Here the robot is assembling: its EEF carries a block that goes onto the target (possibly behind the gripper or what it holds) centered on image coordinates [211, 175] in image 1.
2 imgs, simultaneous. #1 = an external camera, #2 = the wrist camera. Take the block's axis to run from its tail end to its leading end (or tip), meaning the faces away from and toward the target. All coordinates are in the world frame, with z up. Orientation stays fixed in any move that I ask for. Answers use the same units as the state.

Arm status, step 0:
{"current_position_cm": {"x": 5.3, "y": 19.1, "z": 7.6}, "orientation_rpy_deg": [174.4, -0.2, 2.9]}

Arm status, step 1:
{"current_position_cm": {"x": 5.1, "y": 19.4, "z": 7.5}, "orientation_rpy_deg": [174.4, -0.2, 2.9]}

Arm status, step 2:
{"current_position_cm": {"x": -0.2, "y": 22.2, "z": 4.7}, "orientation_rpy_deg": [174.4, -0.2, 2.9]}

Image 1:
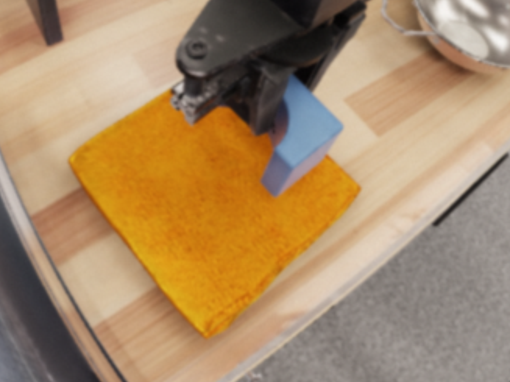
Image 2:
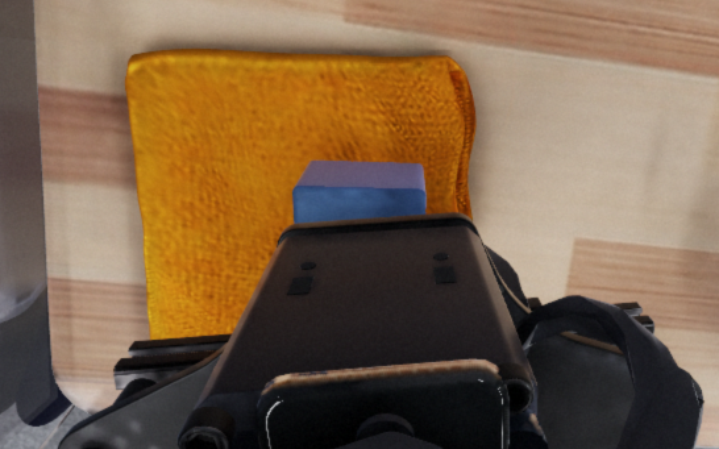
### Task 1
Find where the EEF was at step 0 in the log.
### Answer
{"x": 5.3, "y": 19.1, "z": 7.6}
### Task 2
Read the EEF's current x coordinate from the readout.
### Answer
-0.2 cm
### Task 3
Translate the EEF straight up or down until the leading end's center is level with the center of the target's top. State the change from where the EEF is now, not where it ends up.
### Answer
{"x": 0.0, "y": 0.0, "z": -2.3}
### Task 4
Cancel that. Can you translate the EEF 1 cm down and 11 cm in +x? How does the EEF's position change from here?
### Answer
{"x": 11.0, "y": 0.0, "z": -1.0}
